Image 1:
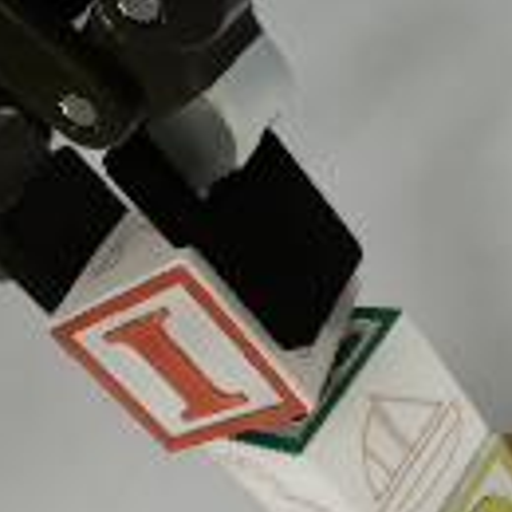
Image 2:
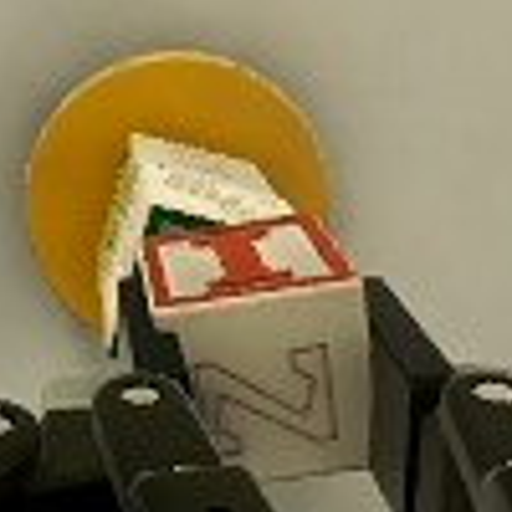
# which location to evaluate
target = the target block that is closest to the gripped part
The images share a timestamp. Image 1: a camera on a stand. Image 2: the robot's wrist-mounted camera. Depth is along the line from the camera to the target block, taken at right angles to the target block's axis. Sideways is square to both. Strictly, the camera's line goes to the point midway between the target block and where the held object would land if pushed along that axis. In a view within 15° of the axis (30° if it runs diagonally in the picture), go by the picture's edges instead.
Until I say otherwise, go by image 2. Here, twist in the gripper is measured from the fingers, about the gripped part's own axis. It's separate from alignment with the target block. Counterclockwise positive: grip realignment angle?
-9°
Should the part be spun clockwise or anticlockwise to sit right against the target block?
clockwise
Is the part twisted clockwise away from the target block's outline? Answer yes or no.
No
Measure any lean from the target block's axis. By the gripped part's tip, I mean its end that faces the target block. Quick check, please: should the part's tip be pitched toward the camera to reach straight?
No
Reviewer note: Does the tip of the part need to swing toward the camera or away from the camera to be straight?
The tip needs to swing 3° away from the camera.
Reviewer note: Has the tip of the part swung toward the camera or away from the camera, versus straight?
The tip has swung 3° toward the camera.
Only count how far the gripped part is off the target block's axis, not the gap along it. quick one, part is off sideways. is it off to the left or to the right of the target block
to the right
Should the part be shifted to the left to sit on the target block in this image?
Yes
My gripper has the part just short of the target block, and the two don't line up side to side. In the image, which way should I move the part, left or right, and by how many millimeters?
Left, 4.0 mm
